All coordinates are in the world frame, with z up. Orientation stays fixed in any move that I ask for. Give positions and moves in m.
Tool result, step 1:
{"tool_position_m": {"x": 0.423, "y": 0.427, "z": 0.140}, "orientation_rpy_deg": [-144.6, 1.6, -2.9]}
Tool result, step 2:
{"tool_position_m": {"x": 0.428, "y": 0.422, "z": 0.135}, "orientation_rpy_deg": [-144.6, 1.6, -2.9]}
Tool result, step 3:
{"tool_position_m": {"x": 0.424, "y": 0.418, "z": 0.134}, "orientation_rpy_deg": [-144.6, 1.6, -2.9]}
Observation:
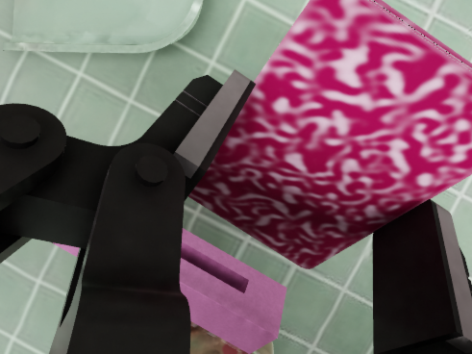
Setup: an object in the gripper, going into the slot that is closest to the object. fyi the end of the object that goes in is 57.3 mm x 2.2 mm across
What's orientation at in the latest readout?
[-144.6, 1.6, -2.9]
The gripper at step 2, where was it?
{"x": 0.428, "y": 0.422, "z": 0.135}
